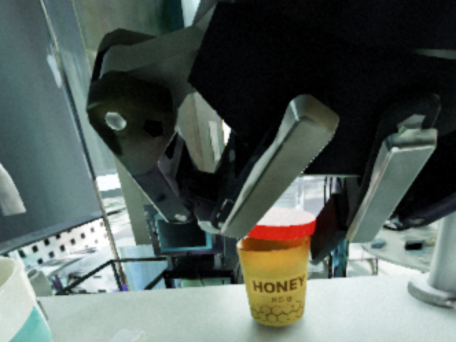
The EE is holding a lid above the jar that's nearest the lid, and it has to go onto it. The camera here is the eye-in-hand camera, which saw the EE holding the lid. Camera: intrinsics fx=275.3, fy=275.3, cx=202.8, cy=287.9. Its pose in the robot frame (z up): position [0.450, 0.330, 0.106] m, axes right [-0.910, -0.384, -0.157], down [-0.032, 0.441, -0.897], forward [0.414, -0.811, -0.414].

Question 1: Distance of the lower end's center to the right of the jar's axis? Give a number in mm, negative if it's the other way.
0.1
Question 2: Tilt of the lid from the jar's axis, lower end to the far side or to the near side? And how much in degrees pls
1 deg to the far side
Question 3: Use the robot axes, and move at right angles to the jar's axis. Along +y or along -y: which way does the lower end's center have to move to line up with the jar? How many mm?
Unclear from this view: probably between 2.0 mm -y and 8.0 mm +y. I'd look again from closer, or from another side.
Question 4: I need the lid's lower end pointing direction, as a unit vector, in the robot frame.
[0.15, 0.01, -0.99]
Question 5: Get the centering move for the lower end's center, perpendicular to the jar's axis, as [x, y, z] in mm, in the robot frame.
[0.1, -0.2, 0.0]
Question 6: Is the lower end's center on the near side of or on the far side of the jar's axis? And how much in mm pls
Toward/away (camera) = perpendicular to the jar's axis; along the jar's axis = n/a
Unclear from this view: probably between 9.0 mm to the near side and 4.0 mm to the far side. I'd look again from closer, or from another side.
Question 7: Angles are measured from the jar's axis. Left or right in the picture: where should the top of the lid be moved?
Left
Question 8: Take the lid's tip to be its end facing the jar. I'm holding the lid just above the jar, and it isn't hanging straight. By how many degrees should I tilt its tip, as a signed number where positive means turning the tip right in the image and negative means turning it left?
8°
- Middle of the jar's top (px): (272, 239)
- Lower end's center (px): (271, 227)
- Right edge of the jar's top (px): (310, 236)
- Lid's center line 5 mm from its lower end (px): (272, 219)
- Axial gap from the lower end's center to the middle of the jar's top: 7.7 mm
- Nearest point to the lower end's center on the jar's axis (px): (271, 227)
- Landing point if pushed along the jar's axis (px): (272, 239)
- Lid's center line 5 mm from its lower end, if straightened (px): (271, 219)
